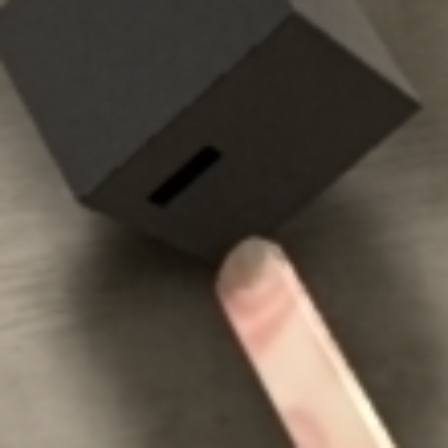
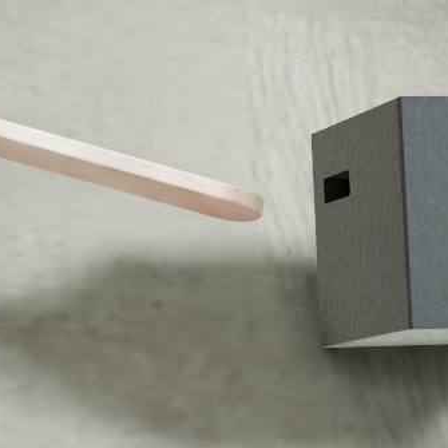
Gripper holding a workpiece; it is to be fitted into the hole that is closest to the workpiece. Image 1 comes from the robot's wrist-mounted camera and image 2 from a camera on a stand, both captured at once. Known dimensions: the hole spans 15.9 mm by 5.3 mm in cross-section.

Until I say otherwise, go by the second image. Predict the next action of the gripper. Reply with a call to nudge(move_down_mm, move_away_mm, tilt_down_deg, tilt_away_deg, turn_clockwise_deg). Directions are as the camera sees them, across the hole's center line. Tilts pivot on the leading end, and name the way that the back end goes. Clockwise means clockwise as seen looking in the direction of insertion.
nudge(-5.0, 0.3, 15, 3, 5)
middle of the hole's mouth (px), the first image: (184, 176)
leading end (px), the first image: (239, 254)
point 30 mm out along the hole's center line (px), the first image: (255, 301)
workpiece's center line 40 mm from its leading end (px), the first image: (317, 398)
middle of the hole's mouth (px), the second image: (336, 187)
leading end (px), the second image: (259, 211)
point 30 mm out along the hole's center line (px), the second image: (198, 188)
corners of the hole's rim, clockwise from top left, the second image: (323, 179), (348, 169), (350, 195), (324, 204)
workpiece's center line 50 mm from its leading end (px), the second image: (33, 148)
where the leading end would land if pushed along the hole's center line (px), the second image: (337, 210)
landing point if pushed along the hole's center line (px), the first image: (199, 186)
